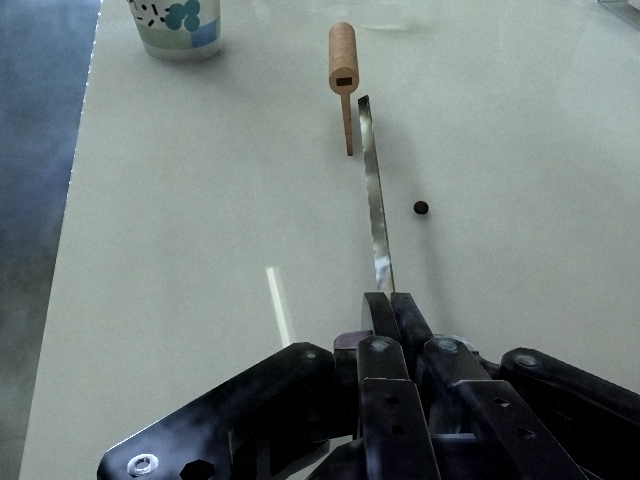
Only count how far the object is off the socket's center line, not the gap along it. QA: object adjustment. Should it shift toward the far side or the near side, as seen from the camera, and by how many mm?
Near side, 7.0 mm
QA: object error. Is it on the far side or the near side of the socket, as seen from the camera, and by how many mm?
Far side, 7.0 mm
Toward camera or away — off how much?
7.0 mm away from the camera.
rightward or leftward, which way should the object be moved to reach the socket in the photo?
leftward
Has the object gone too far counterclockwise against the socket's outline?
Yes
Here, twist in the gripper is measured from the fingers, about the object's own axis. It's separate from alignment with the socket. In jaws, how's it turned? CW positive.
-35.3°
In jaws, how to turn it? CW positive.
+35.3°
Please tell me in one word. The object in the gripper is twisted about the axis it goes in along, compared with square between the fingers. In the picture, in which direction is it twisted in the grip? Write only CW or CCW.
CCW
